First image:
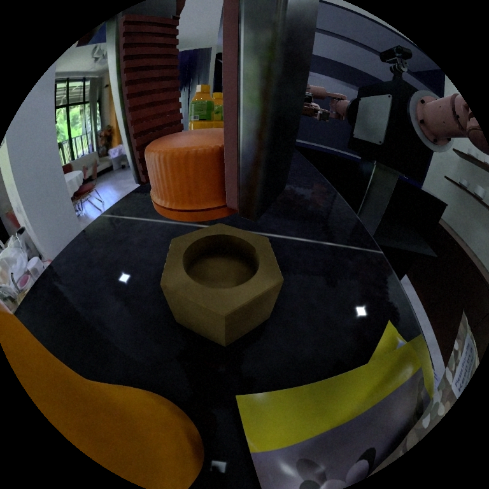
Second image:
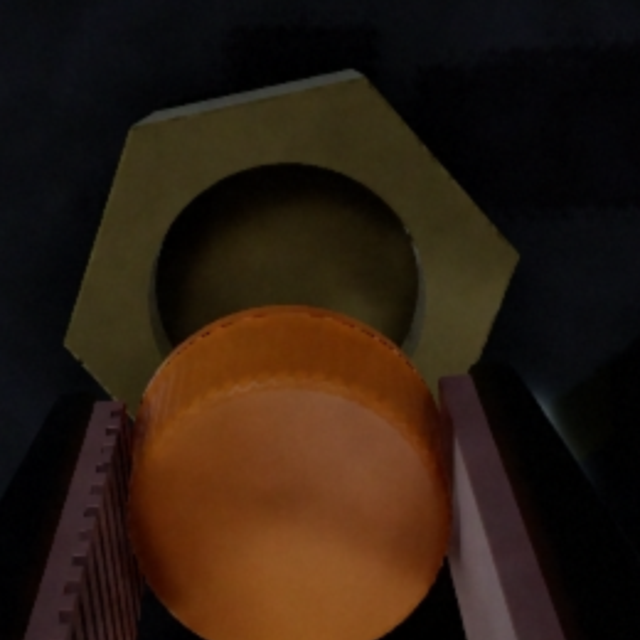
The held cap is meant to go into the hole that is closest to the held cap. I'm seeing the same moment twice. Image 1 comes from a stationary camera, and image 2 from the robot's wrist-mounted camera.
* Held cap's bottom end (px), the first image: (203, 190)
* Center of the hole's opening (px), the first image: (221, 257)
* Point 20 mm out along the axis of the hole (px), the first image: (221, 218)
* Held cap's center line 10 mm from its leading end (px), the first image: (201, 160)
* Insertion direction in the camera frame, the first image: [-0.08, 0.78, 0.62]
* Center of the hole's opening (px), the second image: (285, 301)
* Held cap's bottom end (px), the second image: (286, 451)
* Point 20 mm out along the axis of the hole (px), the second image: (285, 336)
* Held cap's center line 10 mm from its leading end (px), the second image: (287, 493)
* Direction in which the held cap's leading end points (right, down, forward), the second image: [0.10, -0.34, 0.94]
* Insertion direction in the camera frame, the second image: [0.11, -0.24, 0.97]
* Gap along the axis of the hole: 34.5 mm
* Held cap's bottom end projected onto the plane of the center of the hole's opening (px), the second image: (286, 371)
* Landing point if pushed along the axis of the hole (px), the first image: (207, 268)
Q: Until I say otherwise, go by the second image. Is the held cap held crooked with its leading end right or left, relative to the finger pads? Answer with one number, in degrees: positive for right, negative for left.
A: 0
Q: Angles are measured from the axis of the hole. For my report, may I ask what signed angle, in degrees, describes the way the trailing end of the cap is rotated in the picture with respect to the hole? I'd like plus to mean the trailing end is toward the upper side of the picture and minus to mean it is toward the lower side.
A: -6°
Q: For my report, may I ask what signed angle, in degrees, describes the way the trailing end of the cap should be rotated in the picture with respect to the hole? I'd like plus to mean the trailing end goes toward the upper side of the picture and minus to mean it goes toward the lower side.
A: +6°
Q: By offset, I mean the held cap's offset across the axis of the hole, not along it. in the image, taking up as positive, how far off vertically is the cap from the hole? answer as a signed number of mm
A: -9.1 mm
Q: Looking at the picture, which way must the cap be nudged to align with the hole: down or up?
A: Up
